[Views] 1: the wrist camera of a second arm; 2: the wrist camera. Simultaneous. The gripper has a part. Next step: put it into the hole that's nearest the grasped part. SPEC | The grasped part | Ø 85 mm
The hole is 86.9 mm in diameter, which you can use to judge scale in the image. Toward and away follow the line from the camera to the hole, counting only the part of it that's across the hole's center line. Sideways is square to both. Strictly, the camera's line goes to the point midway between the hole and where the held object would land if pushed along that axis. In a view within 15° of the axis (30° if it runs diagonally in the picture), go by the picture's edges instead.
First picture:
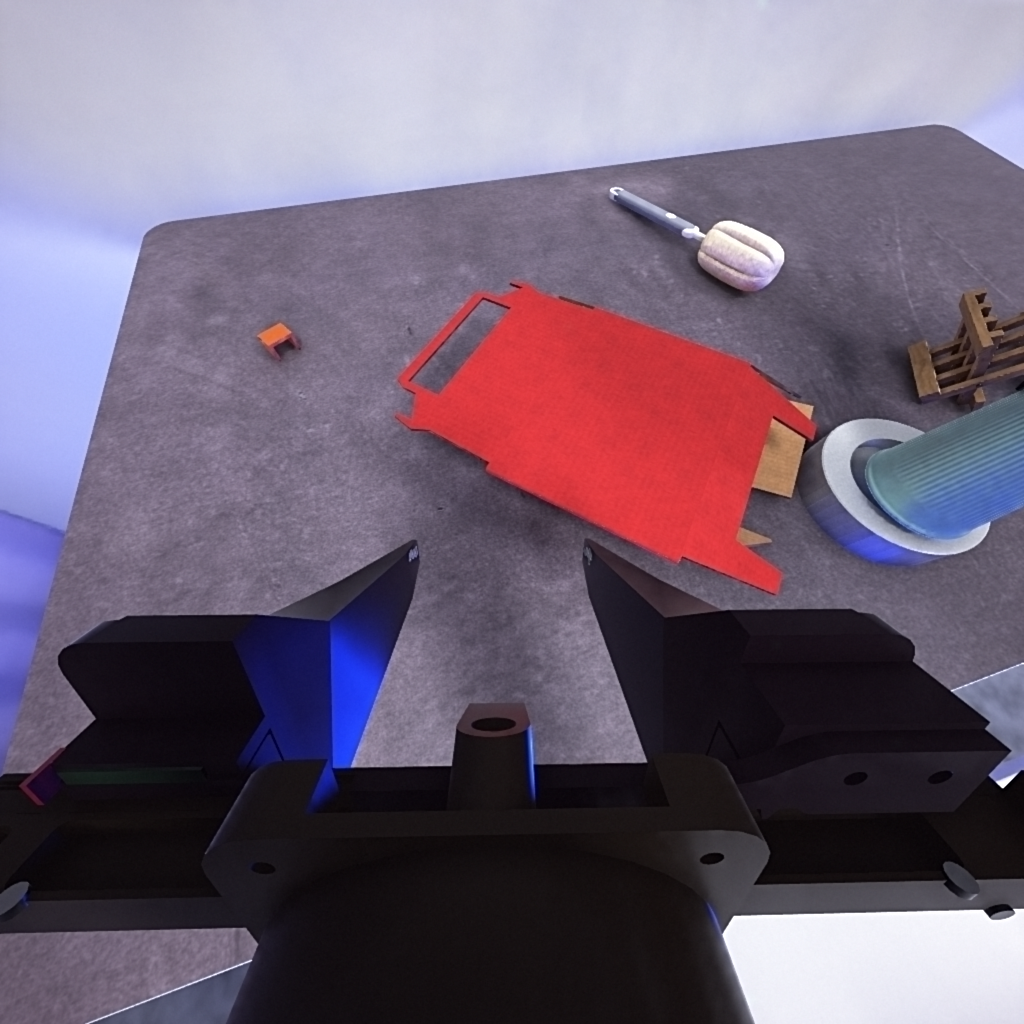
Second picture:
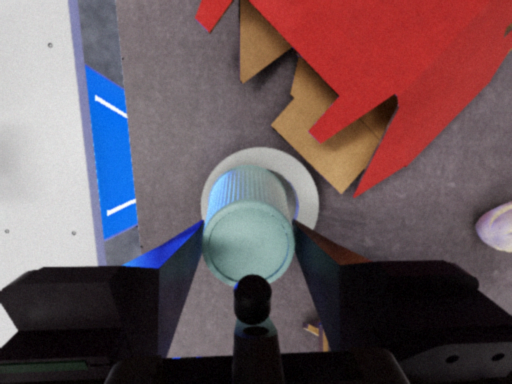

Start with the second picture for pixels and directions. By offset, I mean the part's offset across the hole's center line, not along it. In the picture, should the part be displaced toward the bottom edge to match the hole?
Yes
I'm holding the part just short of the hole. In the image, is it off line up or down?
up
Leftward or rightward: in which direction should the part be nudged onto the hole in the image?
Rightward
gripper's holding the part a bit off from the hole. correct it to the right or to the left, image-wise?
to the right
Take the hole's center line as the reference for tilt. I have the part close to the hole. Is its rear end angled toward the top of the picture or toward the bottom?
Bottom
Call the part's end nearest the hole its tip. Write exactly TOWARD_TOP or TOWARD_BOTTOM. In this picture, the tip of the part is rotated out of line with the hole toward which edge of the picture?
TOWARD_TOP
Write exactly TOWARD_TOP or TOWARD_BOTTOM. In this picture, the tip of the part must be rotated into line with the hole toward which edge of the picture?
TOWARD_BOTTOM
